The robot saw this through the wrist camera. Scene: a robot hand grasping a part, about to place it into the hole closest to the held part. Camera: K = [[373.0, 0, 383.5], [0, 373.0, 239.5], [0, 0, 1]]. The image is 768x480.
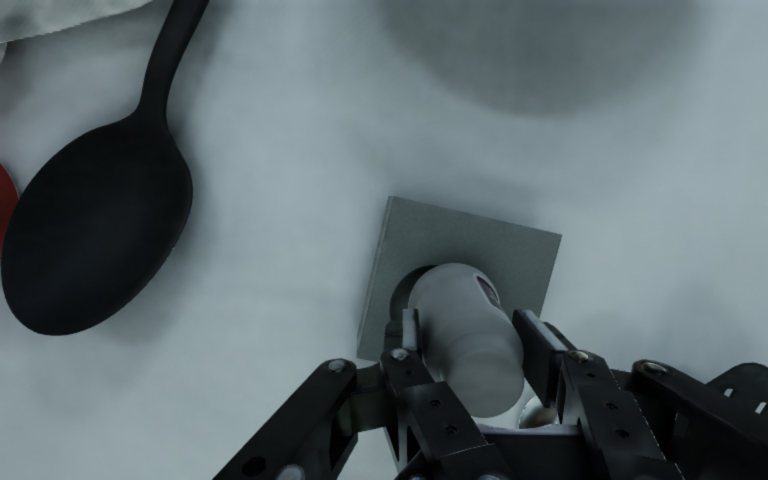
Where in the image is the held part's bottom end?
(452, 305)
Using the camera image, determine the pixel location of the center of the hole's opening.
(433, 308)
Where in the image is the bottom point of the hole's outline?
(432, 351)
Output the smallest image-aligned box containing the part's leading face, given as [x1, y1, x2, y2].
[408, 262, 496, 345]
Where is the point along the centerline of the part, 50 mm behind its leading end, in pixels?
(470, 353)
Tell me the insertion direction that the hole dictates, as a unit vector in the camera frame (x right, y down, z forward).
[-0.07, -0.12, 0.99]
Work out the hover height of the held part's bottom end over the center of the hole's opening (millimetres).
5.3 mm
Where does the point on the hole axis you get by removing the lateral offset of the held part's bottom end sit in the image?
(435, 311)
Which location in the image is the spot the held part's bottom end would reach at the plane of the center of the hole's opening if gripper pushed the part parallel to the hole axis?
(449, 302)
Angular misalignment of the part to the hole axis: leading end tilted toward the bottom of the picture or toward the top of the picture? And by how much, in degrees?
up, 5°
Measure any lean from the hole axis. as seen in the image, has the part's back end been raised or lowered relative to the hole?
it's been lowered.
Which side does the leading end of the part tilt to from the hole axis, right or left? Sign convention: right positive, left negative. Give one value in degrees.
+6
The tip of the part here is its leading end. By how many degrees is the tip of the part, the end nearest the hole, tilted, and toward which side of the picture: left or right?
6° to the right
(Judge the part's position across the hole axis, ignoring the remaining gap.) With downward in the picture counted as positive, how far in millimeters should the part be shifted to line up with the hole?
+3.4 mm
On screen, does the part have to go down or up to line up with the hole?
Down
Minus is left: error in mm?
8.6 mm
